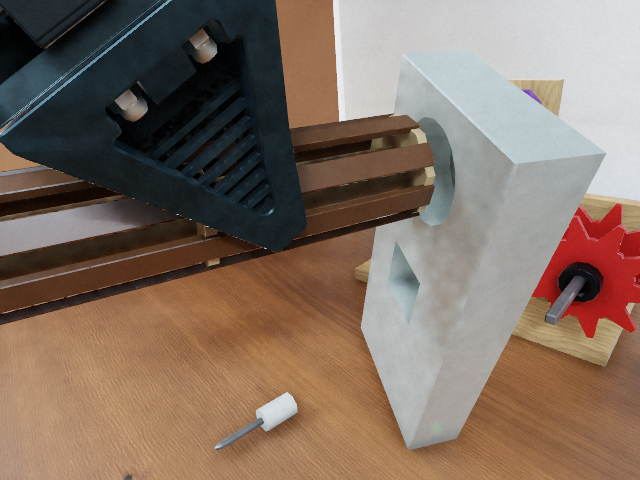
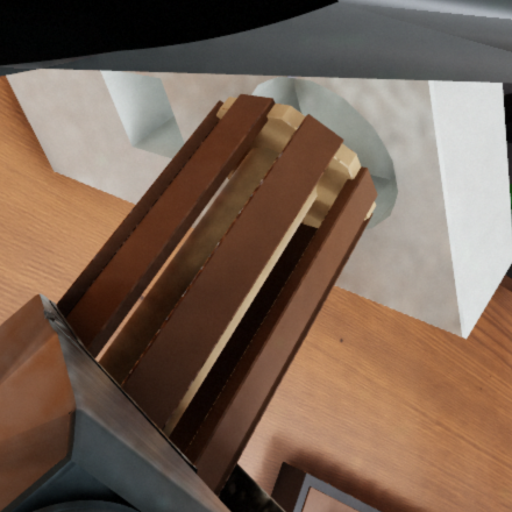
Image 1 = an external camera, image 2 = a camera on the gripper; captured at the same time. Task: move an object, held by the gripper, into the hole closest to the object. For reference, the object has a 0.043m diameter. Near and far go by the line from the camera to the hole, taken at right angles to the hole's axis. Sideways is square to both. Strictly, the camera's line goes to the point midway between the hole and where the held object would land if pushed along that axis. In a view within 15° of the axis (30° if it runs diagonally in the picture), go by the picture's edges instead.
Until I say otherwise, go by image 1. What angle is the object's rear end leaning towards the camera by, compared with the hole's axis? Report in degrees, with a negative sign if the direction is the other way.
11.9
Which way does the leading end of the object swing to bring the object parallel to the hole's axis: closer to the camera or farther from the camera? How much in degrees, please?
closer, 11.9°
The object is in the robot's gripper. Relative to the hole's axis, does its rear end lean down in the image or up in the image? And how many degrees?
down, 4.4°
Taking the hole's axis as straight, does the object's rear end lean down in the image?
yes
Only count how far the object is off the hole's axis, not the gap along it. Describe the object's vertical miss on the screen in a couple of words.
Too far up
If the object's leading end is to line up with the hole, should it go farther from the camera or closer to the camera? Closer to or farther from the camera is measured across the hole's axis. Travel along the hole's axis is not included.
closer
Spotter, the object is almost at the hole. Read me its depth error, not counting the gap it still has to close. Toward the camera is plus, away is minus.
-4 mm
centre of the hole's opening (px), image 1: (427, 172)
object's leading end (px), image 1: (401, 166)
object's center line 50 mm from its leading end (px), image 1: (291, 189)
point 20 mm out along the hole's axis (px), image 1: (382, 177)
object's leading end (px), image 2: (289, 162)
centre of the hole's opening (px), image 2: (314, 156)
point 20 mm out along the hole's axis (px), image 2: (264, 205)
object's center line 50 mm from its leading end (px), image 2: (162, 352)
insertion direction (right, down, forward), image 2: [0.64, -0.52, 0.56]
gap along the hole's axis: 10 mm
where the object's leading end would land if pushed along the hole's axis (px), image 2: (313, 140)
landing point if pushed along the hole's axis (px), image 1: (422, 164)
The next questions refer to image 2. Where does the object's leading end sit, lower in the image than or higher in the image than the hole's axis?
higher
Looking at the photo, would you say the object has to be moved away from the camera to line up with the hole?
Yes
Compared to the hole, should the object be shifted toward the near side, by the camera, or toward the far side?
Toward the far side, 4 mm.
